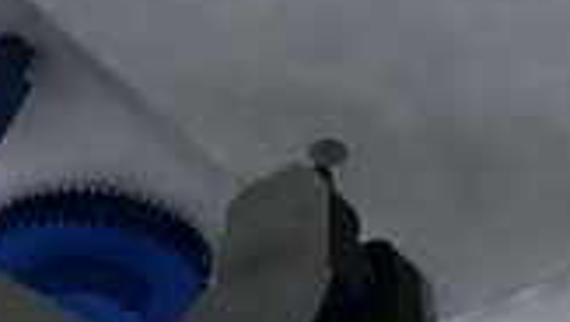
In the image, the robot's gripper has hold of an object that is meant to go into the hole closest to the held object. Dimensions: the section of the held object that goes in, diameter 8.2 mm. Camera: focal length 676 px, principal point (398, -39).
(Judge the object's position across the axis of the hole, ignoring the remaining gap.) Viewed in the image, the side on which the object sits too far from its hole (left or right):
Left
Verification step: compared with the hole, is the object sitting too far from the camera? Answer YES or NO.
NO
